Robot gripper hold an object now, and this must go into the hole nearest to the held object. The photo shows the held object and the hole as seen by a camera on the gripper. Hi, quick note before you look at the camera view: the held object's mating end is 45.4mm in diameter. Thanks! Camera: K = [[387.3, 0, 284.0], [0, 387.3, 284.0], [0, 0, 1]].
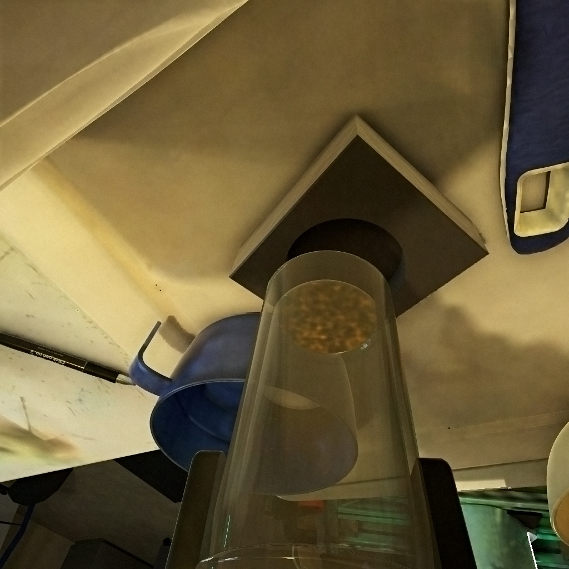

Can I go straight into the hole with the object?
No. Move the object 6.1 mm to the right. Then guide it straight in.
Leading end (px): [327, 299]
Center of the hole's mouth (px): [344, 271]
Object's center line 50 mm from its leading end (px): [323, 421]
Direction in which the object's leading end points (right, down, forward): [0.11, -0.61, 0.78]
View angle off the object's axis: 40 degrees
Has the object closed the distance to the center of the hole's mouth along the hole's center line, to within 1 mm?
No
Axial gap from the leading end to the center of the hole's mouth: 17.1 mm
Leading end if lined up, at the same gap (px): [344, 299]
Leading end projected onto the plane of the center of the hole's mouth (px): [328, 272]
